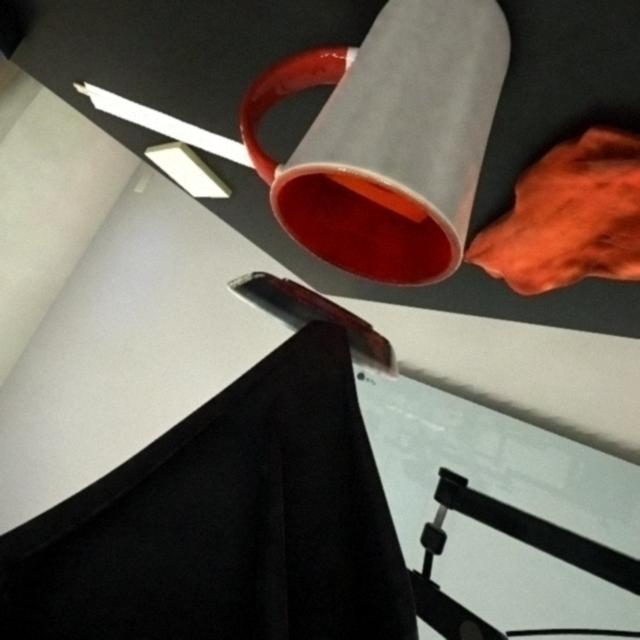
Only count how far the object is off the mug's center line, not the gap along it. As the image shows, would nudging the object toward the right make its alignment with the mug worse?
No
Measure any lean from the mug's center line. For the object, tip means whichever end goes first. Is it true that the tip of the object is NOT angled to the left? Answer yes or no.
yes
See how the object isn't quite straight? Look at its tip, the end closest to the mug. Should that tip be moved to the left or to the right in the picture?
Left
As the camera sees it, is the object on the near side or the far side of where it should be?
the far side
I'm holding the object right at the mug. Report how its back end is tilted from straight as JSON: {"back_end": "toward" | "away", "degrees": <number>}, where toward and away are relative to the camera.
{"back_end": "away", "degrees": 12}
